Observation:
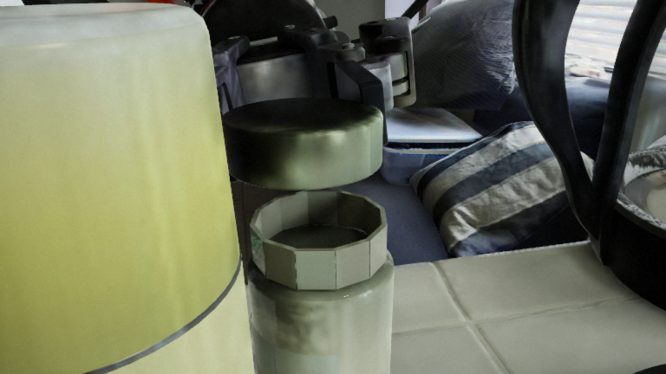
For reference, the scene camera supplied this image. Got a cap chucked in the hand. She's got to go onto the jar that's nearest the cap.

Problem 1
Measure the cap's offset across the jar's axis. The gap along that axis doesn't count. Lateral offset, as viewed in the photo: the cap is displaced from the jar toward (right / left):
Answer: Left
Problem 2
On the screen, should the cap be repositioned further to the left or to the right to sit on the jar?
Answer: It should be repositioned further to the right.
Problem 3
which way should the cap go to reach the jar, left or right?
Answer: right
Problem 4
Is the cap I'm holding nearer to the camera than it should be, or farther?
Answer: It's farther than it should be.
